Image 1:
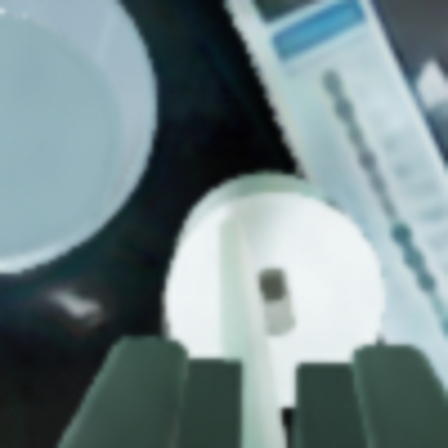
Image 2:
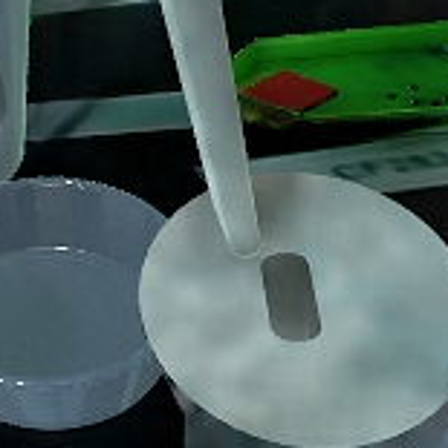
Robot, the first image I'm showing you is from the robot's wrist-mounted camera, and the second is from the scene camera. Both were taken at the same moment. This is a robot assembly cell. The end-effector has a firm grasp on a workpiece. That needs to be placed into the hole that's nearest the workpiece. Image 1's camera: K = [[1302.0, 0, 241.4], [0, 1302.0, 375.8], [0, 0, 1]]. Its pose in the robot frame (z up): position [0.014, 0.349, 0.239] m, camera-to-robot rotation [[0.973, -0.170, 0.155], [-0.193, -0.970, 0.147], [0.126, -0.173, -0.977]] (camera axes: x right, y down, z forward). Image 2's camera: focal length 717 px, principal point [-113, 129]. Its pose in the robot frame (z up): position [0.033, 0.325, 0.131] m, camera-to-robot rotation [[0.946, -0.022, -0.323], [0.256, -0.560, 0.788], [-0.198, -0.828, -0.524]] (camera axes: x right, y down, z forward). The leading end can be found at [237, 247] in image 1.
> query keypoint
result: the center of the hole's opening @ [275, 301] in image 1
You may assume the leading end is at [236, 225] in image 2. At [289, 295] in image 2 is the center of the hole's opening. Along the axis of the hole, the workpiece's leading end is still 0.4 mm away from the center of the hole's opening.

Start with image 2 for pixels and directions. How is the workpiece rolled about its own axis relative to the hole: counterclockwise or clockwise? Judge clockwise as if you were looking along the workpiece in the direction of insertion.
counterclockwise

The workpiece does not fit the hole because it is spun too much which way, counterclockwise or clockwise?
counterclockwise

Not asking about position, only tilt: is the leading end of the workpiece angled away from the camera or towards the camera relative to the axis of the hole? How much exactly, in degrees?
3 degrees away

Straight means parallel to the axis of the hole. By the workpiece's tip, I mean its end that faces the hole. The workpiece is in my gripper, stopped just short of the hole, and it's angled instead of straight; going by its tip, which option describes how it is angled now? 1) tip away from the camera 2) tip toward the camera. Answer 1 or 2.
1

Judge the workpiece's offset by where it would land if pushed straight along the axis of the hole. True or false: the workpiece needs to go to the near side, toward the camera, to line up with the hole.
True

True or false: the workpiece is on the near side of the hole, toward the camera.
False
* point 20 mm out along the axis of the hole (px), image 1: [281, 328]
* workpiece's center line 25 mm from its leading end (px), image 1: [240, 283]
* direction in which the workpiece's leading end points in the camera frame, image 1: [-0.02, -0.26, 0.97]
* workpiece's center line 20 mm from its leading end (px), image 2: [216, 131]
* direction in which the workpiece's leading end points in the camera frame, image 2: [0.45, 0.52, 0.73]
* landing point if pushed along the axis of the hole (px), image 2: [237, 227]
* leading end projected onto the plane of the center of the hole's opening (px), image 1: [237, 246]

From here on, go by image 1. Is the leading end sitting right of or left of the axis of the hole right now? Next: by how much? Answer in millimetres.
5.1 mm left

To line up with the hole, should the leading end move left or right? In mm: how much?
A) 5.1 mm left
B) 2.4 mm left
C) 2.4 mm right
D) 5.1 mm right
D
